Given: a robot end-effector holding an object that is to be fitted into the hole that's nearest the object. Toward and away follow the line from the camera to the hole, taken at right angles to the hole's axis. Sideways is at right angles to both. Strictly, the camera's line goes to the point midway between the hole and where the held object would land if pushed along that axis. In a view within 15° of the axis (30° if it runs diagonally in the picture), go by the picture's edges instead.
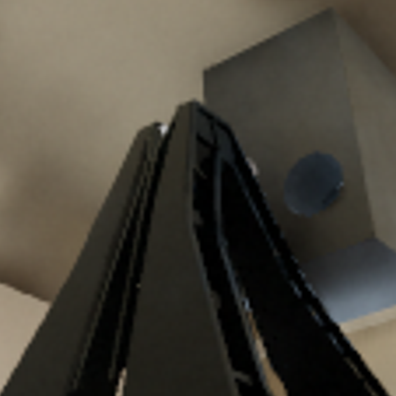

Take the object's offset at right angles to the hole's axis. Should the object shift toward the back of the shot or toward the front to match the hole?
Toward the front
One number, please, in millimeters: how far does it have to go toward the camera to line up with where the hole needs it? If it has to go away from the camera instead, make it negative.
+12.2 mm
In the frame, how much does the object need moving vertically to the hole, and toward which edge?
7.9 mm, toward the top edge
